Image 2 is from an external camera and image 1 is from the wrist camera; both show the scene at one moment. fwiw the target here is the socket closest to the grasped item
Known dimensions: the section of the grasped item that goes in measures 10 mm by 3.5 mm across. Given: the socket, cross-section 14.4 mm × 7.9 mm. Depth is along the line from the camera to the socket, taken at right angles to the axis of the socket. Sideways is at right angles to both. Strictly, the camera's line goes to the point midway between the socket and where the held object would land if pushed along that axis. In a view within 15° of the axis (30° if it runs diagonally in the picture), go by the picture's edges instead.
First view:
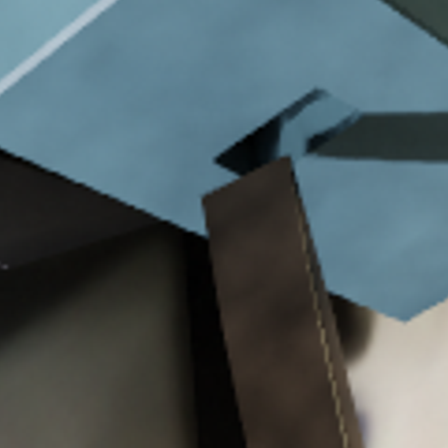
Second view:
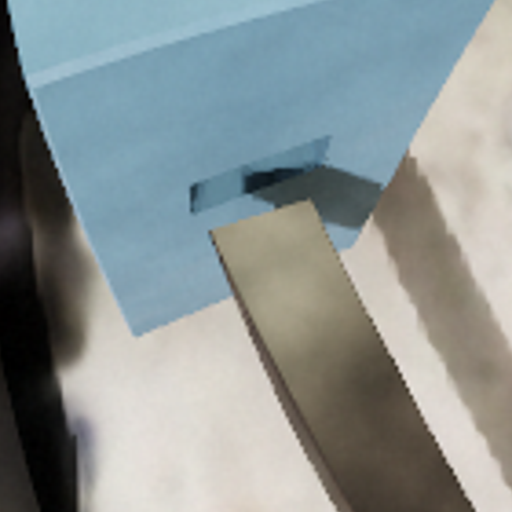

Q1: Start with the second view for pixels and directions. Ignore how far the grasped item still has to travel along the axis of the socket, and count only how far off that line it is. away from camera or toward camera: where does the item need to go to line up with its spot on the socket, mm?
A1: away from camera, 5.7 mm

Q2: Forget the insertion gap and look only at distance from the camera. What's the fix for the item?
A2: Move it away from the camera.

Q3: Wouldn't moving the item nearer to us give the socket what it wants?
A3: No

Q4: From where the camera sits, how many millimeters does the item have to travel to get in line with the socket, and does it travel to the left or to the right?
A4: 1.3 mm, to the right

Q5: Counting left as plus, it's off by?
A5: 1.3 mm

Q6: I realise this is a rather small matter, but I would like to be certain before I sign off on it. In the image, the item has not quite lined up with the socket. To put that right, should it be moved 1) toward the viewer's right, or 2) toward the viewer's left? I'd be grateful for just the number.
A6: 1
